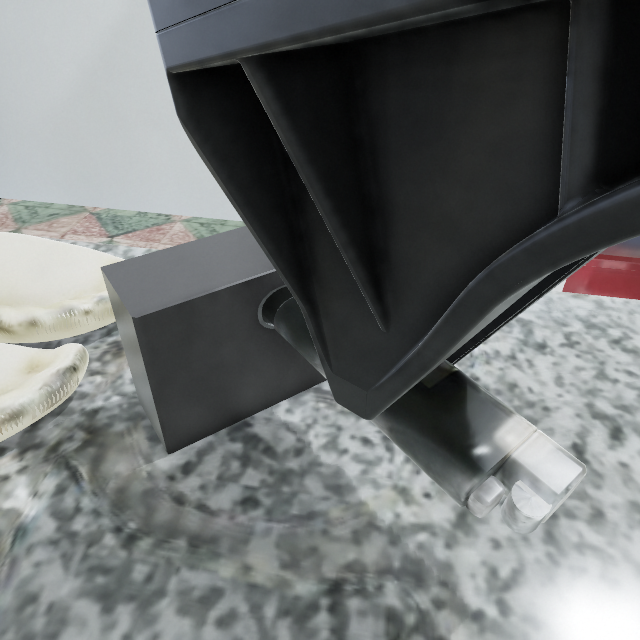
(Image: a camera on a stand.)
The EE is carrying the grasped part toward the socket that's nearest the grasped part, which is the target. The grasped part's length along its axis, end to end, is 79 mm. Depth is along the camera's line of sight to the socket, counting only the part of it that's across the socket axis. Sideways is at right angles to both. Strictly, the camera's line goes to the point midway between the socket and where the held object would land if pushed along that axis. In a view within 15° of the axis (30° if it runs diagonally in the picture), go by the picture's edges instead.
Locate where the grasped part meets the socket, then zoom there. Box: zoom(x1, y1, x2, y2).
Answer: zoom(170, 210, 530, 570)
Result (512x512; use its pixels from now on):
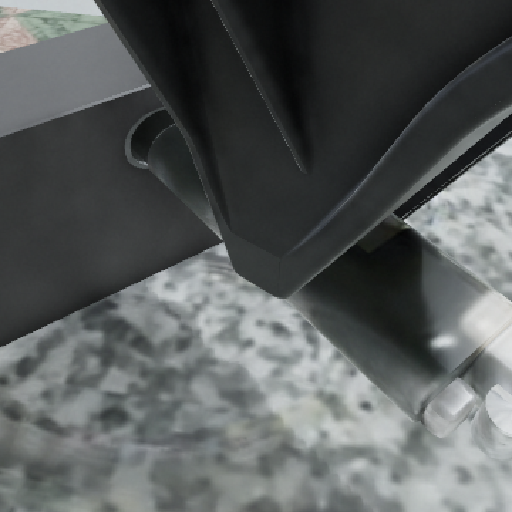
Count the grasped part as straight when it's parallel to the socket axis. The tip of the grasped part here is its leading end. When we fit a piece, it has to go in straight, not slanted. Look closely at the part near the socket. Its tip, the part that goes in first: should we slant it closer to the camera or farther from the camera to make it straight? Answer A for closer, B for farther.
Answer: B
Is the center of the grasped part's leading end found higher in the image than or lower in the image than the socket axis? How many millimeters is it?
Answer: 0 mm
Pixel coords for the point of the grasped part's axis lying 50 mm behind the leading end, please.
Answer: (383, 293)
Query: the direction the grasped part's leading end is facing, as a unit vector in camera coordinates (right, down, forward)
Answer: [-0.63, -0.53, 0.57]
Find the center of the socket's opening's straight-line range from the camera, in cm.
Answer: 14.7 cm
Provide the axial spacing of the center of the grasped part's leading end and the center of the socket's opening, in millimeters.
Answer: 3 mm
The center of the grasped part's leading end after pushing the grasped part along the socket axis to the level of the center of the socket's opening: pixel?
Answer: (185, 127)
